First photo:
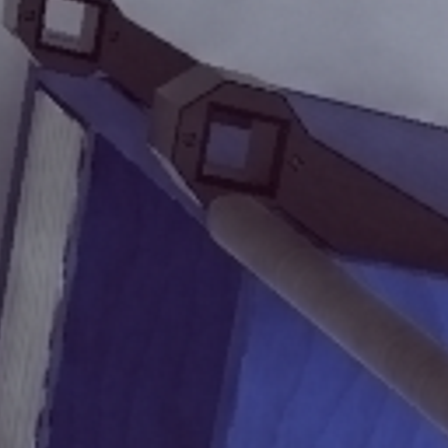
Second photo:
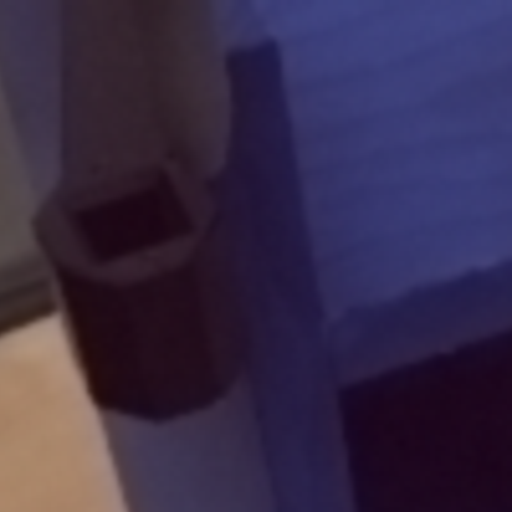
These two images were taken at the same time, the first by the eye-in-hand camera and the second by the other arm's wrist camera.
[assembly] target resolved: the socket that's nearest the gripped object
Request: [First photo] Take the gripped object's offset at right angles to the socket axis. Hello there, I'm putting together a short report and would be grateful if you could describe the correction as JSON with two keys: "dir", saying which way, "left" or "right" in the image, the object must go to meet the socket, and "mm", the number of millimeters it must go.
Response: {"dir": "right", "mm": 4}

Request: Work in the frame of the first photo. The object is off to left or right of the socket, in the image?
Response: Left

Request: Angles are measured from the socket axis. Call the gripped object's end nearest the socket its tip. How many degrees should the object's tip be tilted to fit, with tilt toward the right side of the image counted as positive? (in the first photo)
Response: 5°

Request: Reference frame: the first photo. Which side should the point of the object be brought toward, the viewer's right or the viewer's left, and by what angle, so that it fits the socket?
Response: The viewer's right, 5°

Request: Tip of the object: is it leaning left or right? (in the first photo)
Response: Left.

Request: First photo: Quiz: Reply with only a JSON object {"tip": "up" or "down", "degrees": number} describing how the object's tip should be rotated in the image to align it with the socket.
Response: {"tip": "down", "degrees": 5}

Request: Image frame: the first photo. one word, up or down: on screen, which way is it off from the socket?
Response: down

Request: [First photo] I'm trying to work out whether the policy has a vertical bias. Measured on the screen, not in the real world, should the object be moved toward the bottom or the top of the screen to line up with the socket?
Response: Top
